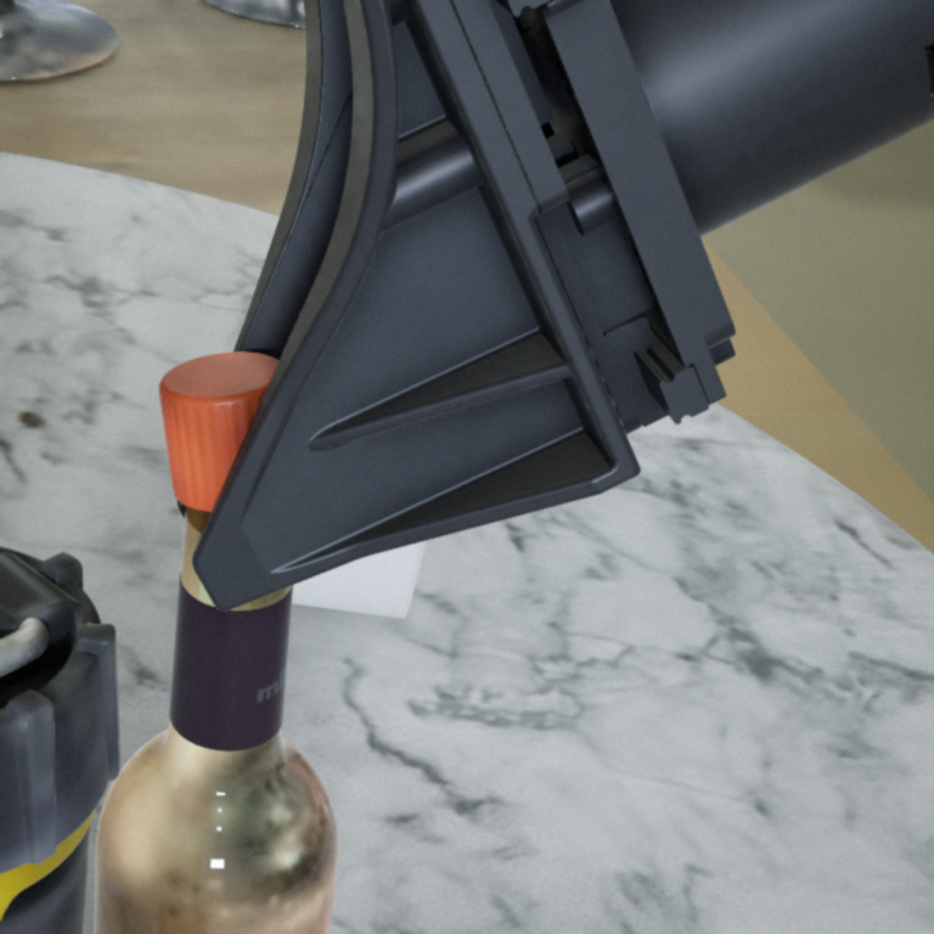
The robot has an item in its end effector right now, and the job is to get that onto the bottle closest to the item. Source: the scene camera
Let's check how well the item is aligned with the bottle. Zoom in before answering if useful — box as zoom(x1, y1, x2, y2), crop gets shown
zoom(110, 320, 370, 580)
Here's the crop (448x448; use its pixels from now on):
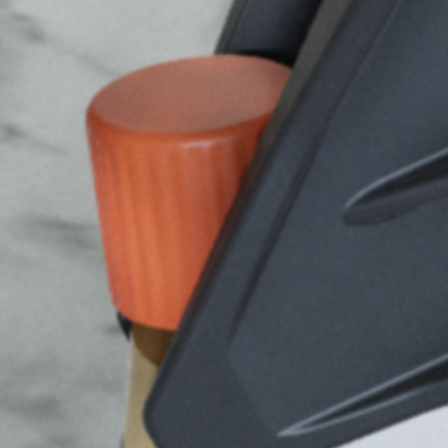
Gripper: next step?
Tilt the item's rear end 11.0 degrees right and 6.1 degrees closer to the camera, pivoting on its bottom. Shift the item 1 mm right and 2 mm closer to the camera. Then slide it straight on.
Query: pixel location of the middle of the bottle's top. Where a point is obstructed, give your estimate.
[227, 333]
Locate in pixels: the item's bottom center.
[221, 282]
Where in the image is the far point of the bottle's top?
[230, 283]
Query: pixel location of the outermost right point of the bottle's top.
[323, 340]
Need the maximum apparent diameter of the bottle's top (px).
191 px
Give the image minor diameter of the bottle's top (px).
101 px
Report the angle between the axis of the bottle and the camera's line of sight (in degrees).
57.9 degrees
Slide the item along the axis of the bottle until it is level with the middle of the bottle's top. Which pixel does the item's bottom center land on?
[218, 322]
